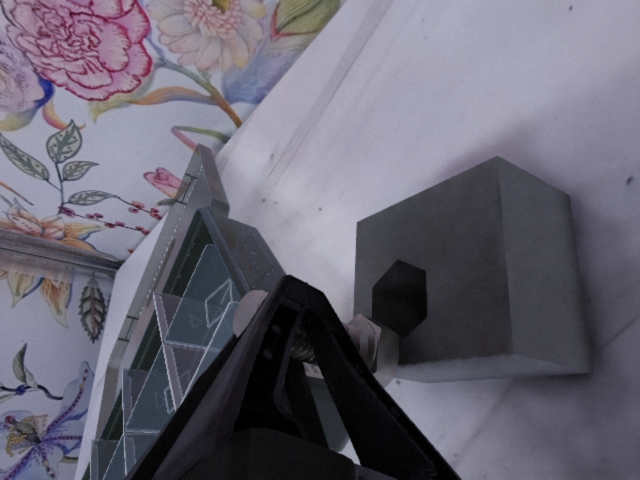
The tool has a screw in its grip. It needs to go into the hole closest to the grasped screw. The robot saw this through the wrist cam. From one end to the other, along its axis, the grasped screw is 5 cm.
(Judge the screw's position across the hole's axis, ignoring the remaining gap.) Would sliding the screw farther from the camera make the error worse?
No
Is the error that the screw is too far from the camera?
No
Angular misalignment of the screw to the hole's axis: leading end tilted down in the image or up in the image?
down
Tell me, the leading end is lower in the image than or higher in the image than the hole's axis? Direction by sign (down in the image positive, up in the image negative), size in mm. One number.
21.1
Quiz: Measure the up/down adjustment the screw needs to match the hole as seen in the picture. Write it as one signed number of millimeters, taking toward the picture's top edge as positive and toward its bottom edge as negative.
+21.1 mm
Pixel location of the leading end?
(374, 360)
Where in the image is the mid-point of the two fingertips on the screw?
(285, 310)
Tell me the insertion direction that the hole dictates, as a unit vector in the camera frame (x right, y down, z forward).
[0.82, 0.26, 0.52]
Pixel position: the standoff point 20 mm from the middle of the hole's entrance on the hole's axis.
(352, 288)
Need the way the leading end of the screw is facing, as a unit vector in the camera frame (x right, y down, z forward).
[0.78, 0.38, 0.49]
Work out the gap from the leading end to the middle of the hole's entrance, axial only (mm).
6.1
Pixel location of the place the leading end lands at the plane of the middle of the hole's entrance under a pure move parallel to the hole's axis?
(388, 362)
